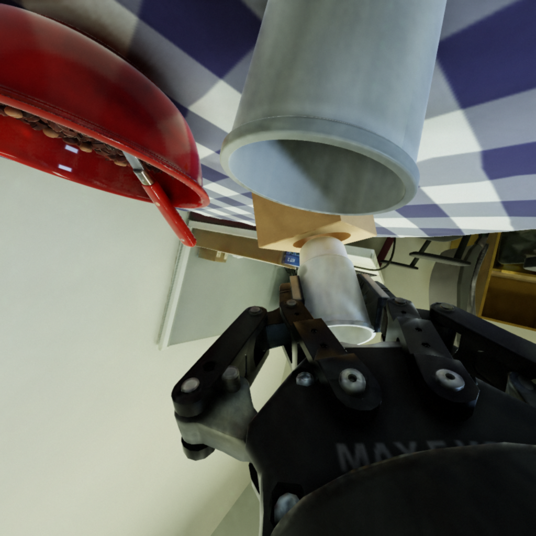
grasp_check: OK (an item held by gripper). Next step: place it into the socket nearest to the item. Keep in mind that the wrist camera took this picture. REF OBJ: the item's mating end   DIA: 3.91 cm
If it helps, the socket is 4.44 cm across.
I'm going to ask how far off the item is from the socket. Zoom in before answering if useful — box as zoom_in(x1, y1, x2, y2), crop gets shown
zoom_in(240, 200, 420, 380)
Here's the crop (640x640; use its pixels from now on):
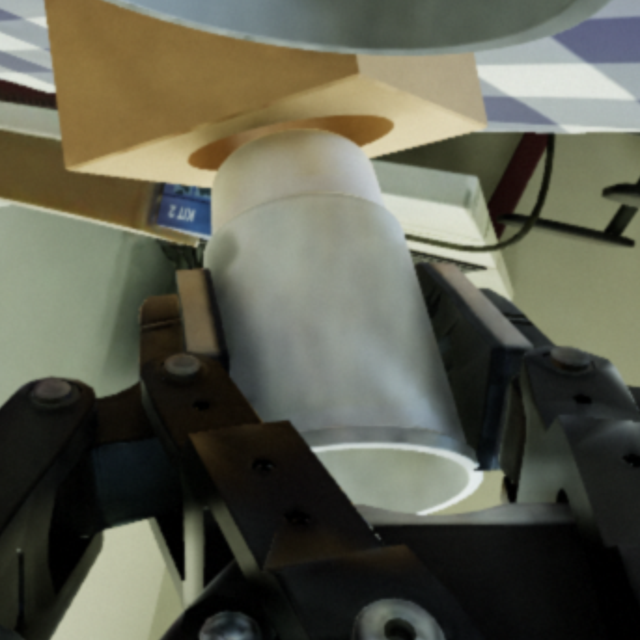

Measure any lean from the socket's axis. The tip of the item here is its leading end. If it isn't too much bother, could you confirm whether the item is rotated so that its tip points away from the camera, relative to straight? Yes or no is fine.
Yes

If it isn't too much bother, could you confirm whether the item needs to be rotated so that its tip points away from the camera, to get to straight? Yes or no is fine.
No

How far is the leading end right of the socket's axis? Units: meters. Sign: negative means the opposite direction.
-0.0008

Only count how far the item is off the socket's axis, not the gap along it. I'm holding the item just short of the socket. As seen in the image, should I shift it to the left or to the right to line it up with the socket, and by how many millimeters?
To the right, 0.8 mm

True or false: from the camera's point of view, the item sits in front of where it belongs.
True

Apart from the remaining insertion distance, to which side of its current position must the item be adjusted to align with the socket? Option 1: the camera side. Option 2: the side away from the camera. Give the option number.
2

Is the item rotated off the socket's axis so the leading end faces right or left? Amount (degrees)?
right, 0.1°
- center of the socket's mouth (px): [288, 145]
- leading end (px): [288, 169]
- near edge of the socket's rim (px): [284, 122]
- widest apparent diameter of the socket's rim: 209 px
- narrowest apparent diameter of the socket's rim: 43 px
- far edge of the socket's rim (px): [291, 164]
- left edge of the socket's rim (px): [188, 163]
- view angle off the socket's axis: 77.9°
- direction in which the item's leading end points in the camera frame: [0.00, -0.83, 0.56]
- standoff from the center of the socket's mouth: 0.0064 m
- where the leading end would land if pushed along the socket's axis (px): [283, 140]
